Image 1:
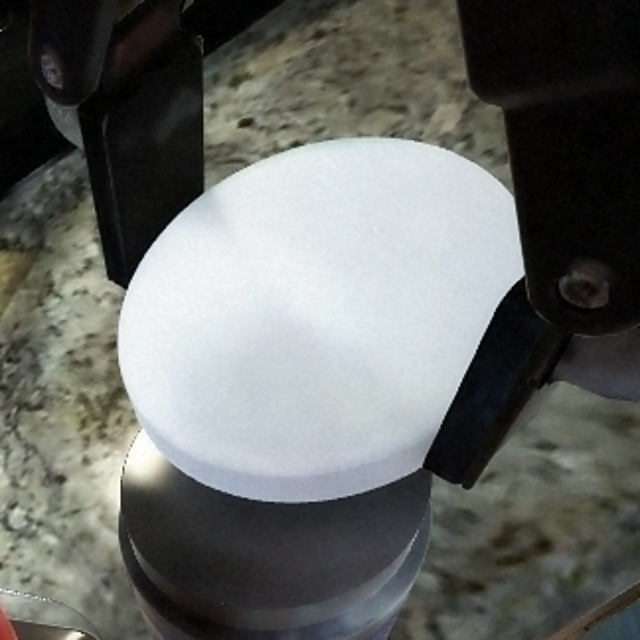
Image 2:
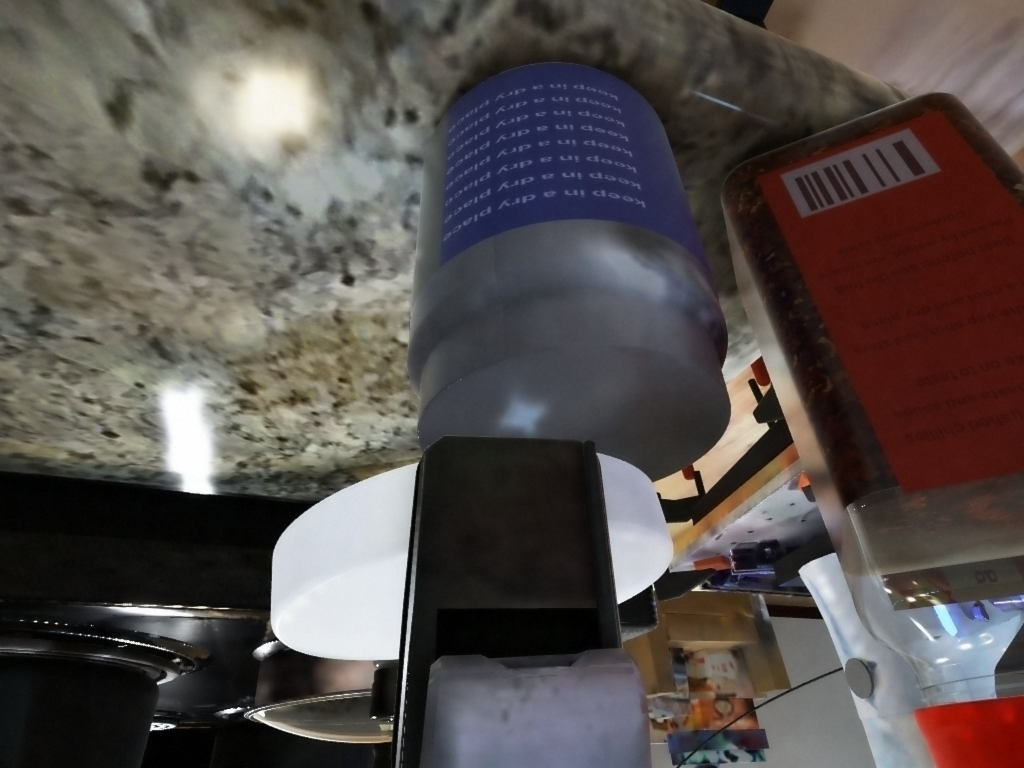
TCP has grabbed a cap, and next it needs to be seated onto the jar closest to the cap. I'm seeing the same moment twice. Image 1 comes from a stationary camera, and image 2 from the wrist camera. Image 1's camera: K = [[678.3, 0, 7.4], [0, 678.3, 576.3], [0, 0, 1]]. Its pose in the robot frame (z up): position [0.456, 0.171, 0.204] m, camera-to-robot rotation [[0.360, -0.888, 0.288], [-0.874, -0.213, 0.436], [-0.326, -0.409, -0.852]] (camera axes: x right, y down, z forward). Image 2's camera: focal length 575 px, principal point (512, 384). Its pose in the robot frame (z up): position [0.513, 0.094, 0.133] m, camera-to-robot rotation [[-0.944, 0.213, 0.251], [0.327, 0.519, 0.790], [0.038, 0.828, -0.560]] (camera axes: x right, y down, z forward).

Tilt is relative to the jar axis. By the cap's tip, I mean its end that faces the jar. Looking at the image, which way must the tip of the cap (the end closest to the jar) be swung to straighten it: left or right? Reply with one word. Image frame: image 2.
right
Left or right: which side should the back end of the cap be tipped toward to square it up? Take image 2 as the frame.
Left
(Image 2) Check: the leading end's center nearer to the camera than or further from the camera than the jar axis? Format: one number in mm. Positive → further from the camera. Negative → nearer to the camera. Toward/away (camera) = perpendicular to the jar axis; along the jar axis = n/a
3.0
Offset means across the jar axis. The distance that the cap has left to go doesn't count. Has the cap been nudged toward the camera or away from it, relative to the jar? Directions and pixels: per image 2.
Away from it
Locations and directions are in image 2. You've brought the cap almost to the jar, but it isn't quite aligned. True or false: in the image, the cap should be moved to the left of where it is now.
False
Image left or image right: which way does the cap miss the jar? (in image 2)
Image left
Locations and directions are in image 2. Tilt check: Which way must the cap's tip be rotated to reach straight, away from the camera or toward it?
The tip must be rotated 2° toward the camera.
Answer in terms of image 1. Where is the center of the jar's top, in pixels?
(264, 473)
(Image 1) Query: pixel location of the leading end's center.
(304, 336)
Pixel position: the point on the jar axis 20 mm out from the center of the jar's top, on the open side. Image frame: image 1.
(263, 411)
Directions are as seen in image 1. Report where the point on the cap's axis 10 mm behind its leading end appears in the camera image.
(304, 302)
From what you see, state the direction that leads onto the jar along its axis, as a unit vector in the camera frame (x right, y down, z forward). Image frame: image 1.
[0.33, 0.41, 0.85]
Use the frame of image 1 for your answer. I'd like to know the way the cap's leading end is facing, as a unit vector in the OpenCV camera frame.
[0.39, 0.27, 0.88]
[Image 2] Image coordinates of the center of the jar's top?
(572, 440)
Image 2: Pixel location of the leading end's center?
(474, 541)
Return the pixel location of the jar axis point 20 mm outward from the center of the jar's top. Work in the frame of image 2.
(583, 543)
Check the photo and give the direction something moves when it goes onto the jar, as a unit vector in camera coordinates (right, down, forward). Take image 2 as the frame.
[-0.04, -0.83, 0.56]
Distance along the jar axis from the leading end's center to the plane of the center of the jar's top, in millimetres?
17.6 mm
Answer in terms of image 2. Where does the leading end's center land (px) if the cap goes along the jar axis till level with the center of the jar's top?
(474, 452)
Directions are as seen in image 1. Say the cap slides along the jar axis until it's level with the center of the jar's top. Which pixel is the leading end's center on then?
(300, 397)
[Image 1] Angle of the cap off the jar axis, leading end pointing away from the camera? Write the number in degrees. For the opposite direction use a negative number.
9
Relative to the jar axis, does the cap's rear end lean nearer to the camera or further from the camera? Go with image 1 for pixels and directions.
Nearer
